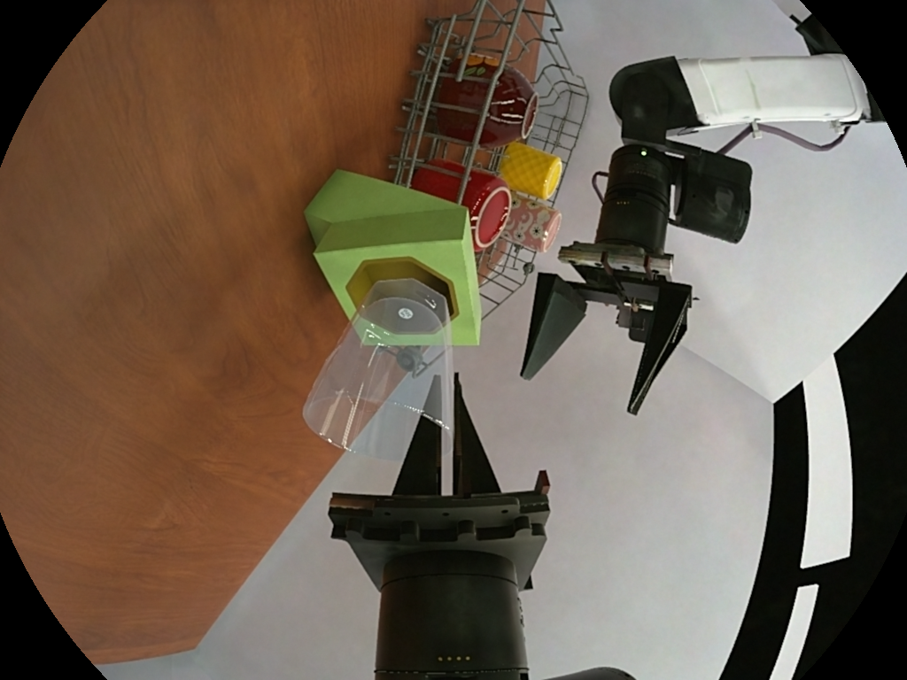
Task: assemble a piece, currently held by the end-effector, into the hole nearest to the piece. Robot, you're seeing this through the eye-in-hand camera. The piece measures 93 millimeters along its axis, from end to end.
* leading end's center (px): (406, 311)
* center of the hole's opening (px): (401, 300)
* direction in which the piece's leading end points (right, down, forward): [0.08, -0.76, 0.64]
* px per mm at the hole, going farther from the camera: 0.9
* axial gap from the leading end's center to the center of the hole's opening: 9.2 mm
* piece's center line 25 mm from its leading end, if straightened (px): (398, 340)
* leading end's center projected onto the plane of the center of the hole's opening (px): (408, 301)
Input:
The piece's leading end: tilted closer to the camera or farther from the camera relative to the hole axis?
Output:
farther
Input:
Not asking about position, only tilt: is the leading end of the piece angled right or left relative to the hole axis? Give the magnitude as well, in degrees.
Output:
0 degrees
